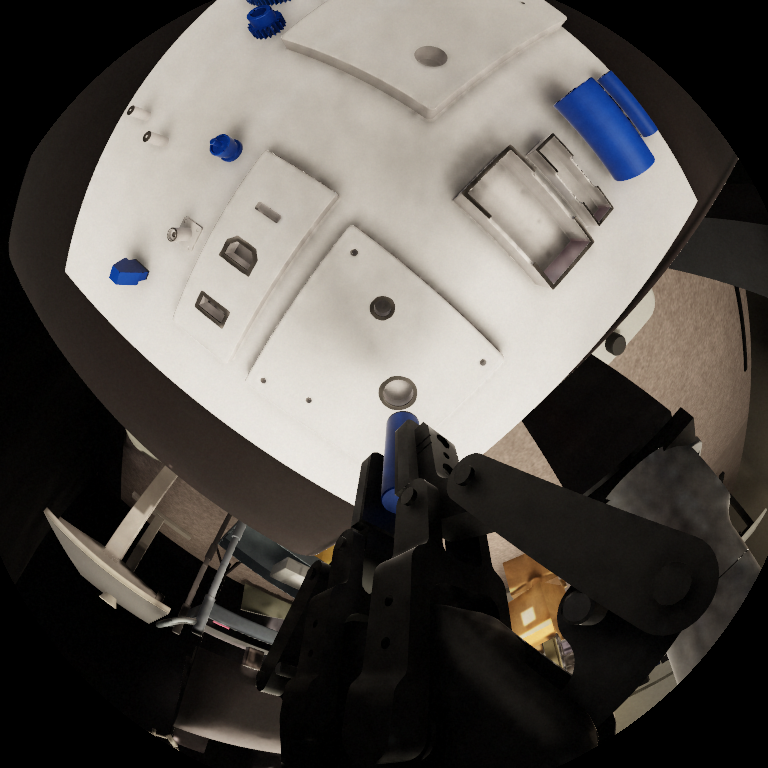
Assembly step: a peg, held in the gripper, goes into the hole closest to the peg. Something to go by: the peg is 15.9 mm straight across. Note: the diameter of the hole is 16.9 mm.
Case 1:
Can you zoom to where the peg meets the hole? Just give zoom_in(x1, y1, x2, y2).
zoom_in(340, 360, 440, 460)
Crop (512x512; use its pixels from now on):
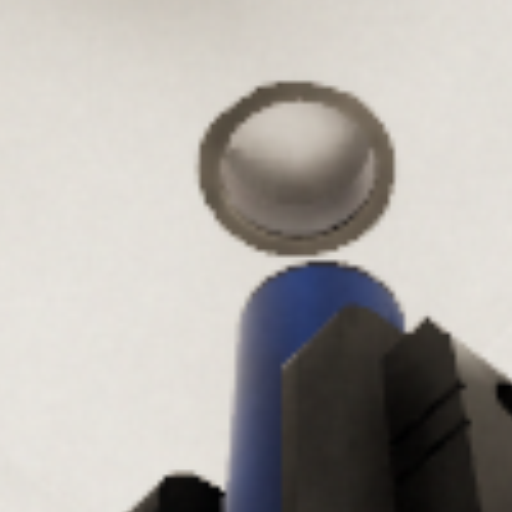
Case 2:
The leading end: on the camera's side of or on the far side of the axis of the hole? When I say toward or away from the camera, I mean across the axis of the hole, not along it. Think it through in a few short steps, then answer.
Leading end at (321, 329), hole at (298, 171)
Gap along the axis ≈ 28.3 mm
Pushed straight in, it lands at (314, 189)
Its miss has a component of 18.4 px away from the camera
Scale that way ≈ 7.98 px/mm
Offset = 18.4 / 7.98 = 2.3 mm
So: far side
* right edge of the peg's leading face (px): (405, 326)
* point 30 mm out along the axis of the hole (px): (303, 320)
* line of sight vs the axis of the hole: 27°
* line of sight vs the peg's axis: 34°
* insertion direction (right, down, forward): [0.03, -0.43, 0.90]
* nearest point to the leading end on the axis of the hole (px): (303, 310)
